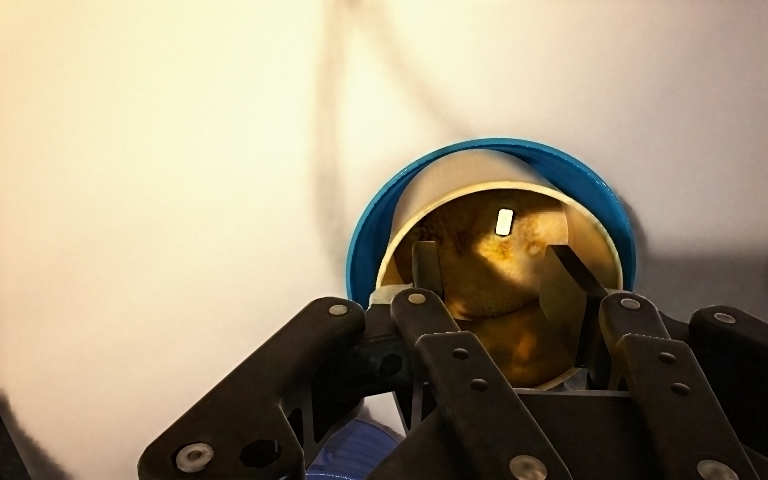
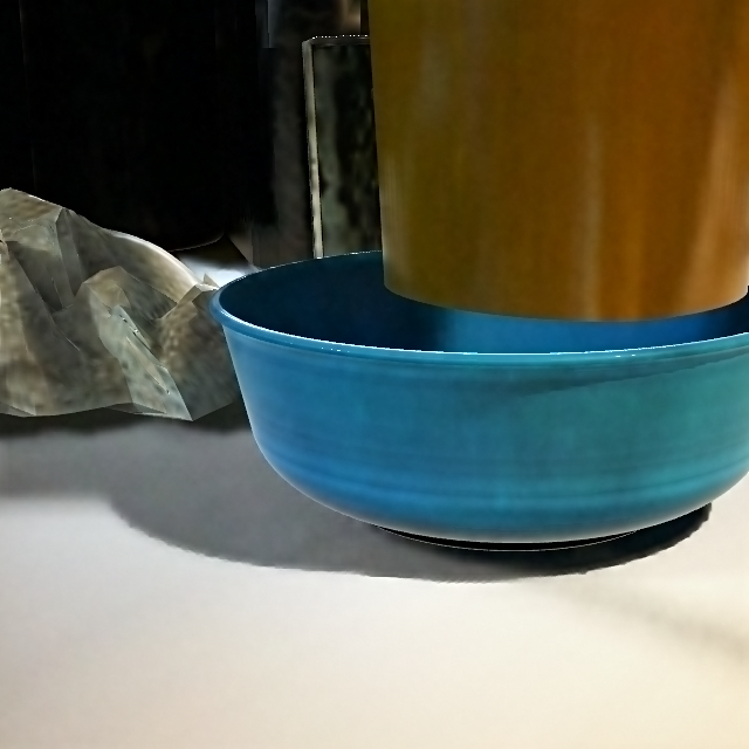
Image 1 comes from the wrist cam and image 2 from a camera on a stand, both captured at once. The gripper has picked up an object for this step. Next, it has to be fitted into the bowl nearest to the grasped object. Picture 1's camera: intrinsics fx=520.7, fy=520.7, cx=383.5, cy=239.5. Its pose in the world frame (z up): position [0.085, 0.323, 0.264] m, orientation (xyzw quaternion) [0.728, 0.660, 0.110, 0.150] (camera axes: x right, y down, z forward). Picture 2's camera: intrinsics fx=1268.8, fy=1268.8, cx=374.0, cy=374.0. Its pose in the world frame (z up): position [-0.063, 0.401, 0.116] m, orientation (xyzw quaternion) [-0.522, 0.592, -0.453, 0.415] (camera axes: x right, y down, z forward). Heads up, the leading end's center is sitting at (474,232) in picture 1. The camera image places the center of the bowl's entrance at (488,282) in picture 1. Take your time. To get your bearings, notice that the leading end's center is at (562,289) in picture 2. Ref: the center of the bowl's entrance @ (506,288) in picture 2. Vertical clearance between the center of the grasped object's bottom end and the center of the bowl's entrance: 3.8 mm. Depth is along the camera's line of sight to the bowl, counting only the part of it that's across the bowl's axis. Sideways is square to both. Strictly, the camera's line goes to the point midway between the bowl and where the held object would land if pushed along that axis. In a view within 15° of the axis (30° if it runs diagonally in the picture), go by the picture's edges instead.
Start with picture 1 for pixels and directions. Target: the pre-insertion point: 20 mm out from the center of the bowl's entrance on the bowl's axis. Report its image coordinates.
(496,305)
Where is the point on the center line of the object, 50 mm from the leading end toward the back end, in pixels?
(494,294)
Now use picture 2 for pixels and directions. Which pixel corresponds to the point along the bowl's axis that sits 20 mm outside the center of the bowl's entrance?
(506,187)
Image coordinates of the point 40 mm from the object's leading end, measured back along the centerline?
(566,62)
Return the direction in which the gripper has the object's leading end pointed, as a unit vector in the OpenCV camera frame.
[0.01, 0.98, 0.22]
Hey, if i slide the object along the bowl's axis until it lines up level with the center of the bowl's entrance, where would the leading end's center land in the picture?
(562,310)
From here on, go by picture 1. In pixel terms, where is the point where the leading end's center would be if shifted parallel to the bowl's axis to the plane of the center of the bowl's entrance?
(473,228)
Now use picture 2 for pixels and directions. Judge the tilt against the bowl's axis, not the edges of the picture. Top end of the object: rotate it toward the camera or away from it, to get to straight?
Toward
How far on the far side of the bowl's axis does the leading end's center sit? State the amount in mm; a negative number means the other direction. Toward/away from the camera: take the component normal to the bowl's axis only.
-22
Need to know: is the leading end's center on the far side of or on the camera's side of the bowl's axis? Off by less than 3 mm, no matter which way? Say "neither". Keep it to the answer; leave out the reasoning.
Camera's side
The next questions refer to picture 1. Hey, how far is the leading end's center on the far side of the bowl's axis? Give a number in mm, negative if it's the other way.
-24
